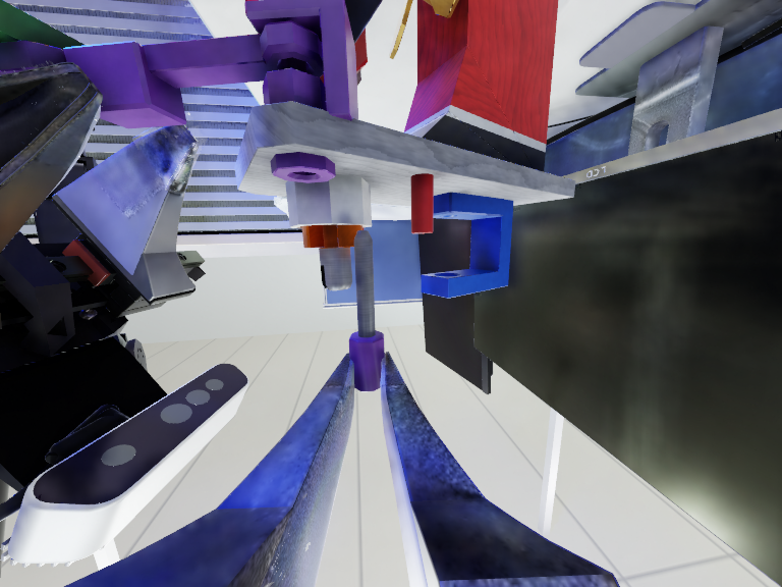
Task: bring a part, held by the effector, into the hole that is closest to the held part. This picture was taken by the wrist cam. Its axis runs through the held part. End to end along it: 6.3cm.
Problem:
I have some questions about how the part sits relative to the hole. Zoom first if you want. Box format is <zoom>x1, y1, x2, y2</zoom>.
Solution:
<zoom>250, 140, 480, 370</zoom>
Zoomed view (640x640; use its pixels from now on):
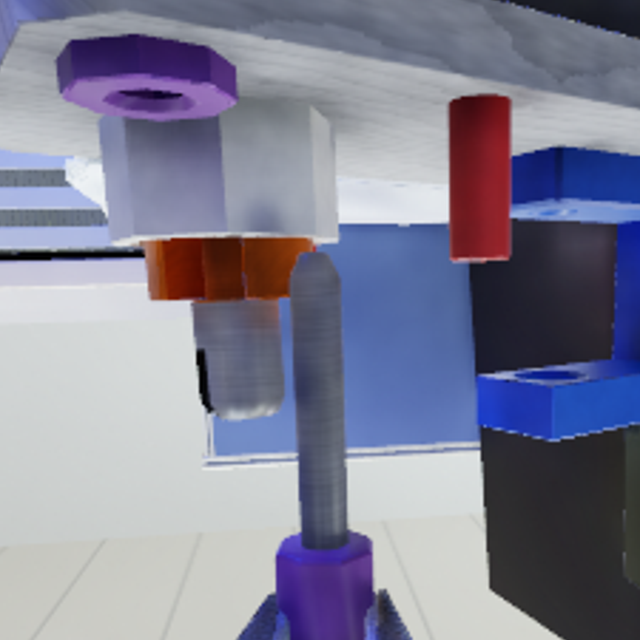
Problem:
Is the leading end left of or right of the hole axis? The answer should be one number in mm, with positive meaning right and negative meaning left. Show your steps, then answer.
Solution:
Leading end at [313, 252], hole at [151, 101]
Gap along the axis ≈ 16.7 mm
Pushed straight in, it lands at [307, 120]
Its miss has a component of 154.8 px right
Scale that way ≈ 8.36 px/mm
Offset = 154.8 / 8.36 = 18.5 mm
Final answer: +18.5
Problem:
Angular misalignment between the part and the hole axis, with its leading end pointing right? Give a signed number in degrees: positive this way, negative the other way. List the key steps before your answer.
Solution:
Leading end at [313, 252]
50 mm back along its center line: [327, 597]
If it were straight, that would be at [330, 596]
The difference has a component of 3.3 px left
At about 6.74 px/mm, that's 3.3 / 6.74 = 0.5 mm
Its back end leans asin(0.5 / 50) = 1° that way, so its leading end points right
Final answer: +1
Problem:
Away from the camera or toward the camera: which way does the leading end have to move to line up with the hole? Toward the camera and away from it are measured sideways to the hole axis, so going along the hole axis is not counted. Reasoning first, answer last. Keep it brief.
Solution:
Leading end at [313, 252], hole at [151, 101]
Gap along the axis ≈ 16.7 mm
Pushed straight in, it lands at [307, 120]
Its miss has a component of 16.3 px away from the camera
Scale that way ≈ 2.0 px/mm
Offset = 16.3 / 2.0 = 8.2 mm
Final answer: toward
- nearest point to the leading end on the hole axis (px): [164, 251]
